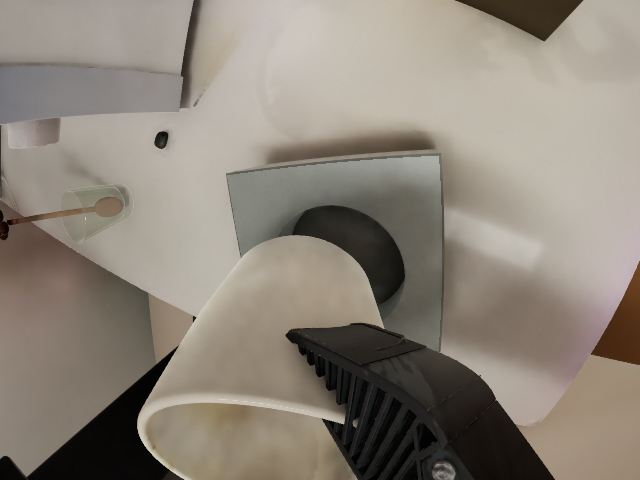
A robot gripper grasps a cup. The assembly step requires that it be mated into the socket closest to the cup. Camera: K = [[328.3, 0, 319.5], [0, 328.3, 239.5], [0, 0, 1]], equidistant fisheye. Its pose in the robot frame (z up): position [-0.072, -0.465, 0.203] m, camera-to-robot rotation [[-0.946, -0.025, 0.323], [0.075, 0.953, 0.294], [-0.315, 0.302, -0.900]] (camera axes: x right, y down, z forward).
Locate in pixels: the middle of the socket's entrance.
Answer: [334, 273]
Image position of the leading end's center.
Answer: [300, 294]
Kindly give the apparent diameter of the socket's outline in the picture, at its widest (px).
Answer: 138 px
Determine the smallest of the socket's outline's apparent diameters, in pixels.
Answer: 121 px
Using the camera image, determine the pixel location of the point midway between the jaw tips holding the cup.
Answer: [253, 363]
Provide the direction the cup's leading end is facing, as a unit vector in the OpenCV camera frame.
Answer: [0.05, -0.46, 0.89]
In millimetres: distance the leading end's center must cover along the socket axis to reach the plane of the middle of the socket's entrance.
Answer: 22.2 mm
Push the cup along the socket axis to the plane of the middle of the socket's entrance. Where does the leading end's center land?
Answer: [315, 275]
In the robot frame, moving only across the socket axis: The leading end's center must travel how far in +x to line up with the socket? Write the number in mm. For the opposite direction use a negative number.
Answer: -11.1
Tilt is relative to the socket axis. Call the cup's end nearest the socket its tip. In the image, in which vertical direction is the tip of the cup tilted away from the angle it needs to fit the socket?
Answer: Up
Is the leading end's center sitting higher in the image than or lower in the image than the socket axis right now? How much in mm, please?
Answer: Lower, 2.8 mm
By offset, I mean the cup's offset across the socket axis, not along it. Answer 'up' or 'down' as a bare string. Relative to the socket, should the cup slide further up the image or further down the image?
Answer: up
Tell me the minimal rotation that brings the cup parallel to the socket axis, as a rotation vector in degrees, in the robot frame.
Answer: [10, 14, 0]
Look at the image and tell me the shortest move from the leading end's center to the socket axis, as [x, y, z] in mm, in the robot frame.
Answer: [-11.1, -1.9, 0.0]
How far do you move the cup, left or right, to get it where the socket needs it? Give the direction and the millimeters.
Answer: 10.9 mm right
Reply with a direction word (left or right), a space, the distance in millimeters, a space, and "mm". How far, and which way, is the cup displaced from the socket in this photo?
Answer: left 10.9 mm
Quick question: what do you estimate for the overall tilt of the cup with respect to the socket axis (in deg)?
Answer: 17°
